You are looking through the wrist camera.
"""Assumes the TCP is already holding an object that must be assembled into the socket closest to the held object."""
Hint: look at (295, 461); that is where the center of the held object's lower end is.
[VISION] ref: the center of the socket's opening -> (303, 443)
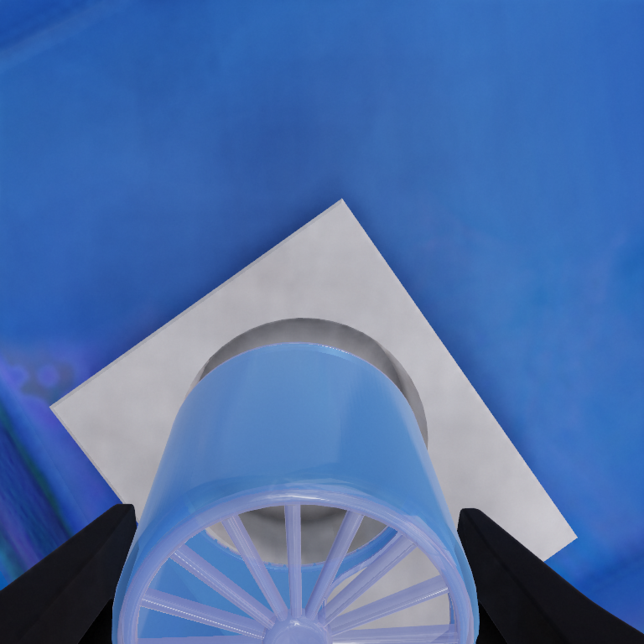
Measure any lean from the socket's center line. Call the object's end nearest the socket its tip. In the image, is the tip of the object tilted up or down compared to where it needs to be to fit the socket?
up
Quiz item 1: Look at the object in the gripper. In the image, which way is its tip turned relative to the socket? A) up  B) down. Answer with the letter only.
A
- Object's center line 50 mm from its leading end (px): (297, 624)
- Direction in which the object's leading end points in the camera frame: [-0.04, -0.30, 0.95]
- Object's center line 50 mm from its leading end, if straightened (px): (301, 555)
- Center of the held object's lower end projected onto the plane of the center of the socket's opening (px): (294, 444)
